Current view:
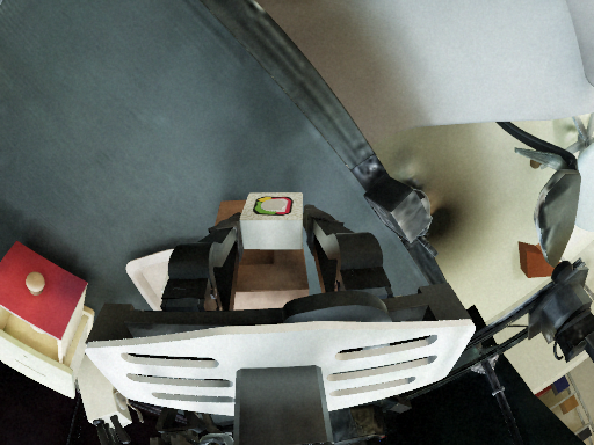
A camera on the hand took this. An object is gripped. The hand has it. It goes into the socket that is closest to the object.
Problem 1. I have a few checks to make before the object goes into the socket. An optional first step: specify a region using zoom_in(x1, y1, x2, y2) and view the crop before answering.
zoom_in(190, 150, 420, 380)
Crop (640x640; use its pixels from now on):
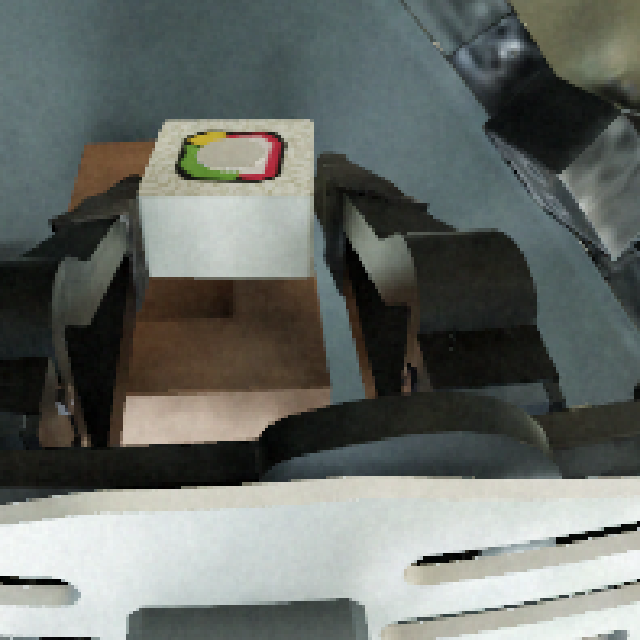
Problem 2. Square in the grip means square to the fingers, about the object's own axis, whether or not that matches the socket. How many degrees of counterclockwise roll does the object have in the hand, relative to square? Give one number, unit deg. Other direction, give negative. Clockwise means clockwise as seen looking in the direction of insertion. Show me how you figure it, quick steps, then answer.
Across its leading end, its midline runs from (160, 233) to (313, 233)
Square in the fingers, that would run from (159, 237) to (312, 229)
So it's rolled about 6° clockwise
Answer: -6
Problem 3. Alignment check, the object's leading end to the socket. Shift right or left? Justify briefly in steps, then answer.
Leading end at (235, 233), socket at (158, 268)
Gap along the axis ≈ 13.9 mm
Pushed straight in, it lands at (238, 276)
Its miss has a component of 78.4 px right
Scale that way ≈ 3.93 px/mm
Offset = 78.4 / 3.93 = 19.9 mm
Answer: left
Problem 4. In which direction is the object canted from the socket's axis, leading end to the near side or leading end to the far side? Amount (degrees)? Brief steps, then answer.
If it were straight, the object would be seen about 52° from end-on
It's seen about 57° from end-on
Its back end leans 57 - 52 = 5° to the far side, so its leading end points to the near side
Answer: near side, 5°
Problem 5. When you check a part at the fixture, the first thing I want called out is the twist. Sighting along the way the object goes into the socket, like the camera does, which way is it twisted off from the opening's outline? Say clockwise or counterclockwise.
clockwise
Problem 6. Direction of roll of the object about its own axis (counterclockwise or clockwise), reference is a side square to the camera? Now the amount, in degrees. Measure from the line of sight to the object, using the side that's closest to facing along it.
clockwise, 6°
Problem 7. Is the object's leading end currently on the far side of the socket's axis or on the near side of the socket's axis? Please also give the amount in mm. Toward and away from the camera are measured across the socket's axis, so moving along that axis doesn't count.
near side, 6.4 mm
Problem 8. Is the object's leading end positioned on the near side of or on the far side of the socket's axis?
near side
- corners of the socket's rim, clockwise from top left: (94, 225), (232, 219), (234, 317), (76, 323)
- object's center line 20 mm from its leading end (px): (231, 160)
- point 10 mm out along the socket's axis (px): (154, 238)
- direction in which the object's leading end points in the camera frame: [0.01, 0.86, 0.51]
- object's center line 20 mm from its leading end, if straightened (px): (231, 165)
